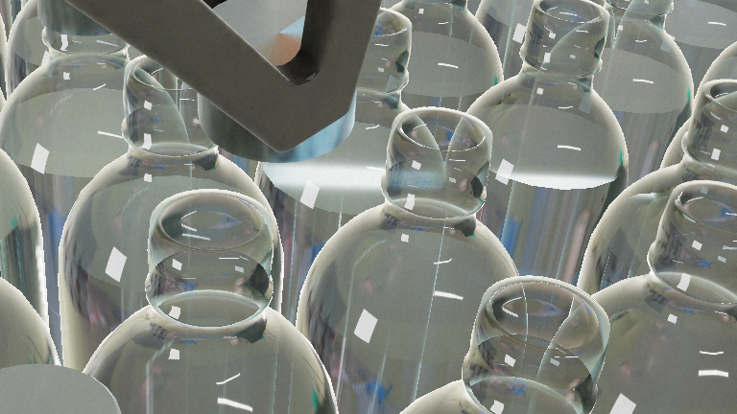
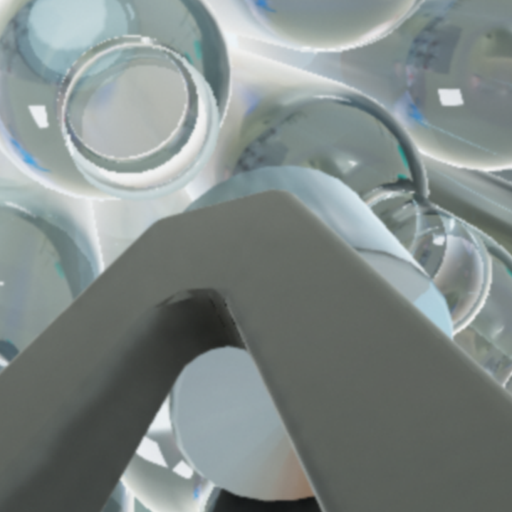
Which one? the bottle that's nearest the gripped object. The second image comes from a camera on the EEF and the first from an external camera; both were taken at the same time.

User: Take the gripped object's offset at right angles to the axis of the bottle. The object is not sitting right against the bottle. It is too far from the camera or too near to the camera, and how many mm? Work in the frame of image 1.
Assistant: Too near to the camera, by 9.7 mm.
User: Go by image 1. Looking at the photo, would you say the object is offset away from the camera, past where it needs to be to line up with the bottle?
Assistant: No
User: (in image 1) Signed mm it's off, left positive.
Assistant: -11.3 mm
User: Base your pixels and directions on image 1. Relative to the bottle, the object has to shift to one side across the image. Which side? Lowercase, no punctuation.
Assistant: left
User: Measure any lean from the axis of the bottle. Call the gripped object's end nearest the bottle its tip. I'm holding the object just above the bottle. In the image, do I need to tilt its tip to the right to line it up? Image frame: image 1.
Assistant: No
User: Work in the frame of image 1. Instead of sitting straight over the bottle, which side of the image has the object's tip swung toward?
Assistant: Right
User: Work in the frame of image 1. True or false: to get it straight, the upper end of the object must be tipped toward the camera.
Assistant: False
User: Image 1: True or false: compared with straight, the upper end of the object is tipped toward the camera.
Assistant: True
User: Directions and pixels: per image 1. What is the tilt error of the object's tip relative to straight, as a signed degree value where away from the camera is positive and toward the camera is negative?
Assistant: +9.0°
